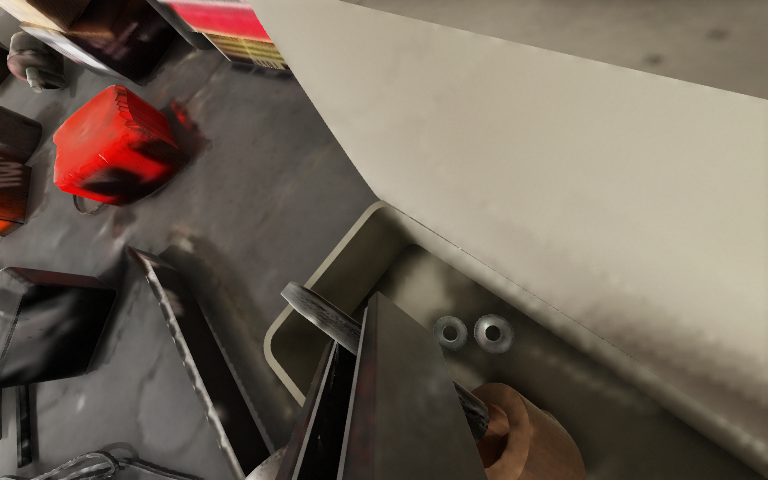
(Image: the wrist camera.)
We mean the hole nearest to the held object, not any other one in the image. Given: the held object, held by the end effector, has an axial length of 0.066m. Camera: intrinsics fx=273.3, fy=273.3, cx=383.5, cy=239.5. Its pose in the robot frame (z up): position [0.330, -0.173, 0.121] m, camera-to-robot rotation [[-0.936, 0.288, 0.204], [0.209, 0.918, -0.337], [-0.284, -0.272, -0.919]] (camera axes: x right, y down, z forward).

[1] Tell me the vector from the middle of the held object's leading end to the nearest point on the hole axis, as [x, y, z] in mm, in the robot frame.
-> [-1.4, 1.0, 2.8]
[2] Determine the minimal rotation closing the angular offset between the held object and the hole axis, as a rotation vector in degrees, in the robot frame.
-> [0, 0, 0]
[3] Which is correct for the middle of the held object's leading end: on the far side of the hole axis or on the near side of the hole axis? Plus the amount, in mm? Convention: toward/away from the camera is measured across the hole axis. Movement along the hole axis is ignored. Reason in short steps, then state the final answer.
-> Leading end at (471, 422), hole at (483, 434)
Gap along the axis ≈ 2.3 mm
Pushed straight in, it lands at (477, 427)
Its miss has a component of 8.8 px to the far side
Scale that way ≈ 2.72 px/mm
Offset = 8.8 / 2.72 = 3.2 mm
=> 3.2 mm to the far side
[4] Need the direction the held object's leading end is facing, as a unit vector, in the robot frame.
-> [-0.52, 0.69, -0.50]
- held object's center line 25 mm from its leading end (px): (406, 374)
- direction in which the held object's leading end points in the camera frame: [0.77, 0.62, 0.12]
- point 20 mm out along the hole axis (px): (430, 395)
